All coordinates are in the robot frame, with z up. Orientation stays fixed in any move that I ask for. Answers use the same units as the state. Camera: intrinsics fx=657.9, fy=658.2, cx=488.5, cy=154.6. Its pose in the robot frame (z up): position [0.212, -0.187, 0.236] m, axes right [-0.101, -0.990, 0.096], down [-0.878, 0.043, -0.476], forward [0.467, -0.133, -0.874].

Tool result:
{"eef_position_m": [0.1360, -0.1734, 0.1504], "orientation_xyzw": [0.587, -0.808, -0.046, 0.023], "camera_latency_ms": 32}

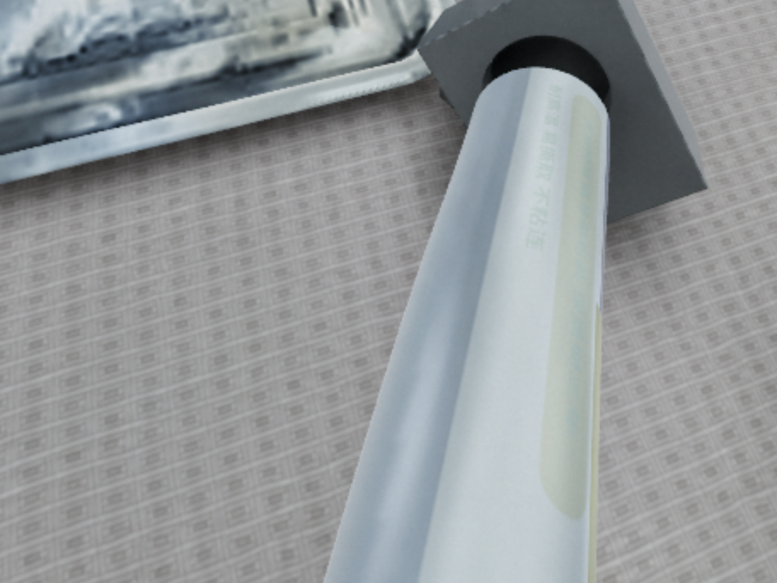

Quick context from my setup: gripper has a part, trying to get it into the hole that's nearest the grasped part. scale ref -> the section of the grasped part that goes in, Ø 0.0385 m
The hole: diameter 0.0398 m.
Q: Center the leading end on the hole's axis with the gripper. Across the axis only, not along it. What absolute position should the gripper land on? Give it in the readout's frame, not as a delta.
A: [0.1360, -0.1732, 0.1503]
